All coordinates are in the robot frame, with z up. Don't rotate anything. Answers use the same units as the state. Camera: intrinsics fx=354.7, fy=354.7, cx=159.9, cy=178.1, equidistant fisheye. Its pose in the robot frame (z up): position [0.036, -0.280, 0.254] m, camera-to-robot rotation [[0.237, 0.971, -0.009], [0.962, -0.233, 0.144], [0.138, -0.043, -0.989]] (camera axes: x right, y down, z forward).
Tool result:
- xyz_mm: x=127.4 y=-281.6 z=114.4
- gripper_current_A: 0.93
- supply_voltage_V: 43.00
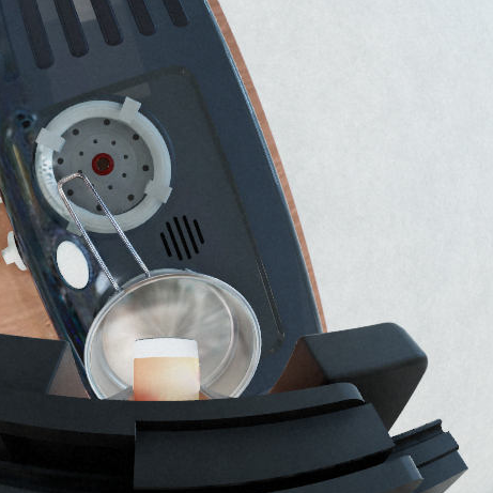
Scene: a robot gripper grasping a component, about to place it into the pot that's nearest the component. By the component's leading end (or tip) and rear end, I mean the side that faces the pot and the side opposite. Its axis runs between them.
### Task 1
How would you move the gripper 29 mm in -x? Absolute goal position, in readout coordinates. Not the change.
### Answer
x=98.4 y=-281.6 z=114.4
